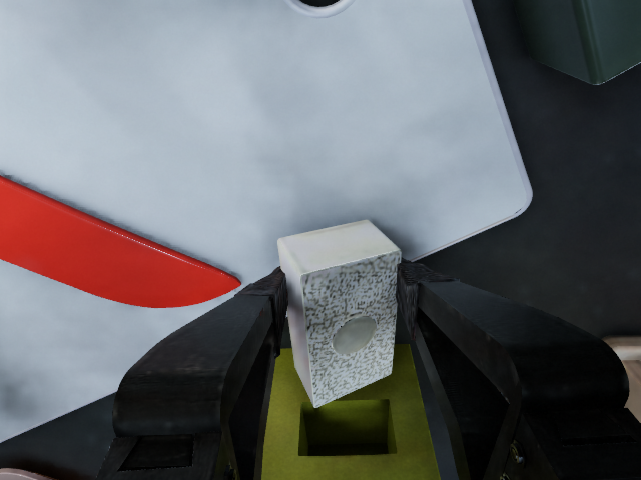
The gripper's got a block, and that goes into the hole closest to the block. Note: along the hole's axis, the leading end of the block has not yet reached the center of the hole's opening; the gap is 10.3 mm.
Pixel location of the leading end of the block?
[342, 371]
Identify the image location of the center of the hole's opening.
[346, 426]
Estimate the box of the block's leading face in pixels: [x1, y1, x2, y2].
[294, 338, 391, 409]
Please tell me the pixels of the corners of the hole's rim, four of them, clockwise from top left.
[301, 401], [389, 399], [397, 454], [298, 456]
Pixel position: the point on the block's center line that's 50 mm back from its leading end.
[337, 287]
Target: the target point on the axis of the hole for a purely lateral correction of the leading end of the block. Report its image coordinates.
[345, 411]
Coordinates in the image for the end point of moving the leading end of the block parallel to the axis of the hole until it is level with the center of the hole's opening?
[343, 385]
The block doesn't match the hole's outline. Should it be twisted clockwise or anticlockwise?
clockwise
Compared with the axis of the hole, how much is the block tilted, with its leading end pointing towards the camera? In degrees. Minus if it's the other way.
-2
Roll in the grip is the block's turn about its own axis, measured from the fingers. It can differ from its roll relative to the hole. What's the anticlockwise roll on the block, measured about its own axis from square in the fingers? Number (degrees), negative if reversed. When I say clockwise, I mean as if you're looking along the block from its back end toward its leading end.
+22
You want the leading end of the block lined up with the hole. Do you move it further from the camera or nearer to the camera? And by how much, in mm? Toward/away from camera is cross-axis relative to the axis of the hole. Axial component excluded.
Nearer, 19.5 mm
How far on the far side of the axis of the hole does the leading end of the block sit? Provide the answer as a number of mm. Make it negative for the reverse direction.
+19.5
